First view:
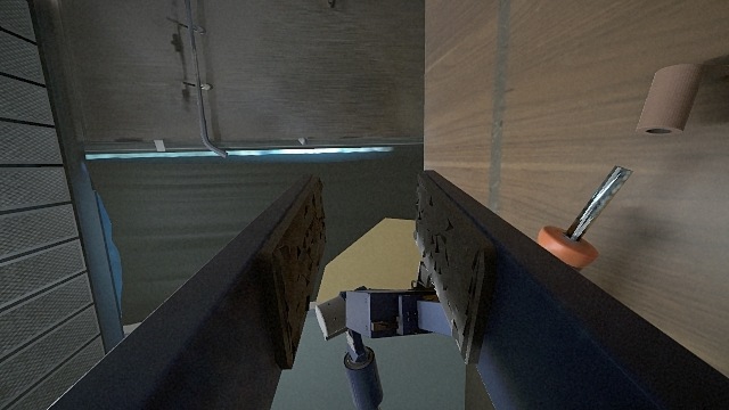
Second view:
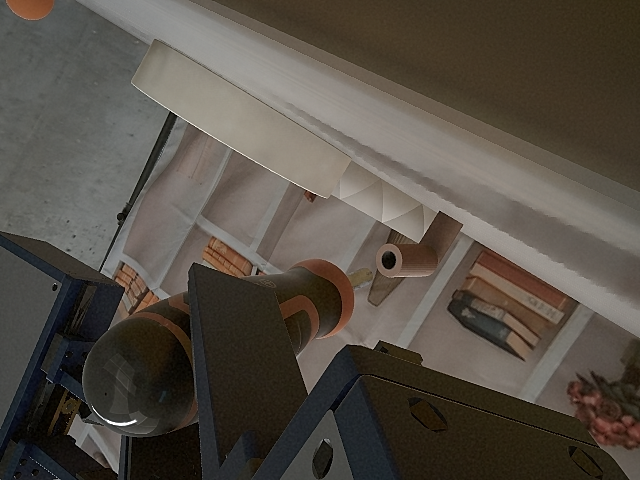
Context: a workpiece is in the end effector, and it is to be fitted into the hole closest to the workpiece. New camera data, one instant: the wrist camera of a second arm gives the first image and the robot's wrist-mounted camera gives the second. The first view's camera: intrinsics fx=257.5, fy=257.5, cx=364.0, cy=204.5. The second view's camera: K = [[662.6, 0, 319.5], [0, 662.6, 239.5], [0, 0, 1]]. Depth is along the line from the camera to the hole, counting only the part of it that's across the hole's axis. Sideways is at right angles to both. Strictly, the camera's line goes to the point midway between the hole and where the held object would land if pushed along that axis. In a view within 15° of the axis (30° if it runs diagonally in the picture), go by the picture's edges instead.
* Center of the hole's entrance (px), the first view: (658, 131)
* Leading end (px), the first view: (624, 168)
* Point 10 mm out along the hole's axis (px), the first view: (651, 150)
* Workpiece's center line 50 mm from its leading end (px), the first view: (570, 239)
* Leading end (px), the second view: (365, 276)
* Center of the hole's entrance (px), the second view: (388, 260)
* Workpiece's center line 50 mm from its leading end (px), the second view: (318, 296)
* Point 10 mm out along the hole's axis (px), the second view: (376, 260)
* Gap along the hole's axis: 21.4 mm
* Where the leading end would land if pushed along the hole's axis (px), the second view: (392, 275)
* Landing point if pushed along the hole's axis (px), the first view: (637, 130)

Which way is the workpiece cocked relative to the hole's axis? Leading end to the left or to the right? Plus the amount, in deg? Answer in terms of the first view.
Right, 16°

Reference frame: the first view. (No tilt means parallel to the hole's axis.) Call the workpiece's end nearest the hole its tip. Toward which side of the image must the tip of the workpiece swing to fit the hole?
Left

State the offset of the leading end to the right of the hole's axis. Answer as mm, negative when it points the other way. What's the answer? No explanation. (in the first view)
-7.9

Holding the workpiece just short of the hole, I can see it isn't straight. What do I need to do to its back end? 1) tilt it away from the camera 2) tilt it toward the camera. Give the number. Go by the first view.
2

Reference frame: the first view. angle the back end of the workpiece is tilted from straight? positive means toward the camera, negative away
-12°

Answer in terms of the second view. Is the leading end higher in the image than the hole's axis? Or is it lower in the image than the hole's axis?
Lower

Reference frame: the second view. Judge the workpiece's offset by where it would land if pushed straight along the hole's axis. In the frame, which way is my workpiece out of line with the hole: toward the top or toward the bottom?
bottom
